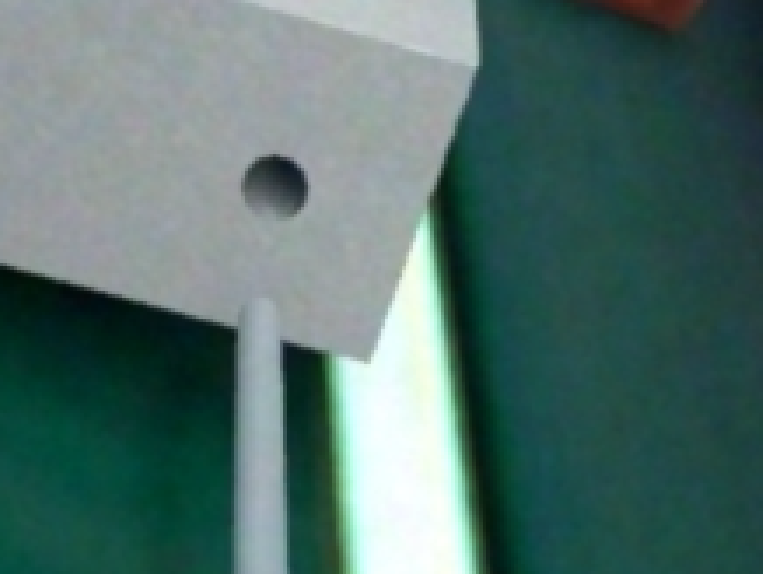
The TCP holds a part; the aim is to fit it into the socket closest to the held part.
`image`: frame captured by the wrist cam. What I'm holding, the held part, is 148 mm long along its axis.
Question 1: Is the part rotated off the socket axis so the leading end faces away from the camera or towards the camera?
away
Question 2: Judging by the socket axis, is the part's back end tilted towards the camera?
yes
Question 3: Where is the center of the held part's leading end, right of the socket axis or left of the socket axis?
right
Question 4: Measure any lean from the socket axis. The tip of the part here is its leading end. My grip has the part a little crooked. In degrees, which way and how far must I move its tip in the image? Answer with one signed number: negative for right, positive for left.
-6°
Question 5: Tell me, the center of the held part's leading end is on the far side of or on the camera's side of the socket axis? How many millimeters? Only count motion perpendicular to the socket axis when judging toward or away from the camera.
far side, 8.9 mm
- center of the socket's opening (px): (275, 188)
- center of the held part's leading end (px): (258, 316)
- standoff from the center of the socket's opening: 29.4 mm
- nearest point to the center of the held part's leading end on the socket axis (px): (258, 265)
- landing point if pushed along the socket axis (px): (275, 237)
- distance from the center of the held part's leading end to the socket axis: 9.1 mm
